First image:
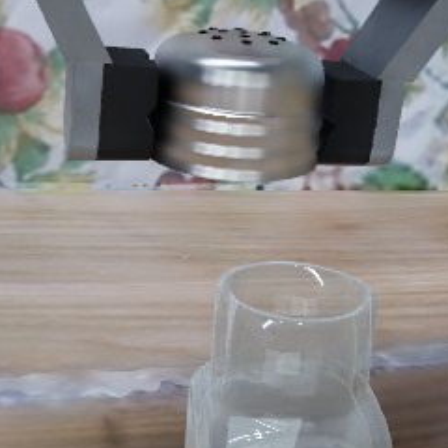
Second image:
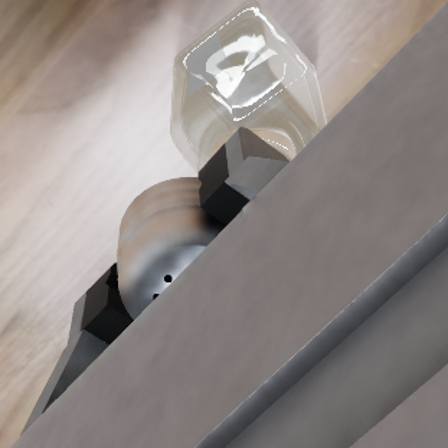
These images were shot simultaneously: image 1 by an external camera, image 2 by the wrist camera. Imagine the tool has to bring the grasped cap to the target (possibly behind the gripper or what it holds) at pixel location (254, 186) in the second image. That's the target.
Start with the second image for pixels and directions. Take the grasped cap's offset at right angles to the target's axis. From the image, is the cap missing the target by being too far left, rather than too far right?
Yes
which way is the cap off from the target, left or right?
left
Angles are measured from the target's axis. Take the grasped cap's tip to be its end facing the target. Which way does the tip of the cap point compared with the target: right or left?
Left
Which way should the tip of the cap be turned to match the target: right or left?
Right
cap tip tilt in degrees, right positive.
-3
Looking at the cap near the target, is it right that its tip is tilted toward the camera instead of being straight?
Yes
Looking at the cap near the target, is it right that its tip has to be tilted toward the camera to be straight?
No
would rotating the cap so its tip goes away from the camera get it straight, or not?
yes
